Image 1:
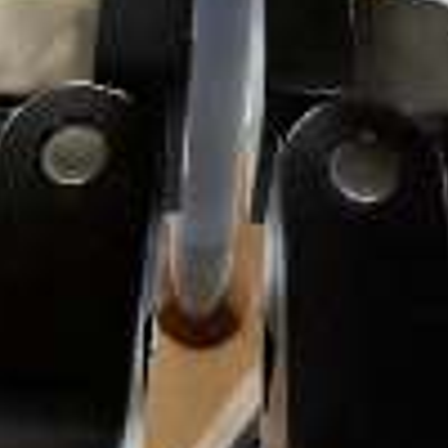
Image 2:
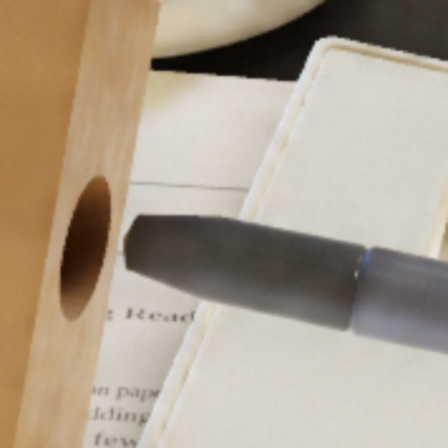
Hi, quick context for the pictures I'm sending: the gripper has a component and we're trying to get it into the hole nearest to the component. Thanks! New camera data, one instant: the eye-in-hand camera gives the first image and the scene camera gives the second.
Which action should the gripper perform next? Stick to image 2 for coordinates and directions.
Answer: It's lined up and straight, so guide it straight in.
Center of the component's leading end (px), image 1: (198, 300)
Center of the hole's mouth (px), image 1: (200, 299)
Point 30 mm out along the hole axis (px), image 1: (210, 189)
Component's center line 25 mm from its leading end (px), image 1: (204, 204)
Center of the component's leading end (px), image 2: (122, 239)
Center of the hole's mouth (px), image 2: (86, 248)
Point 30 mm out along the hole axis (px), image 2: (415, 314)
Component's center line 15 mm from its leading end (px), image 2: (288, 274)
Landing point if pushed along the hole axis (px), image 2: (87, 232)
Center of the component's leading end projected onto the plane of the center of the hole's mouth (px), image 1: (197, 310)

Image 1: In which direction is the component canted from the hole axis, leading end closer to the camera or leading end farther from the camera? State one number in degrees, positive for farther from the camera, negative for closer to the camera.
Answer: -1
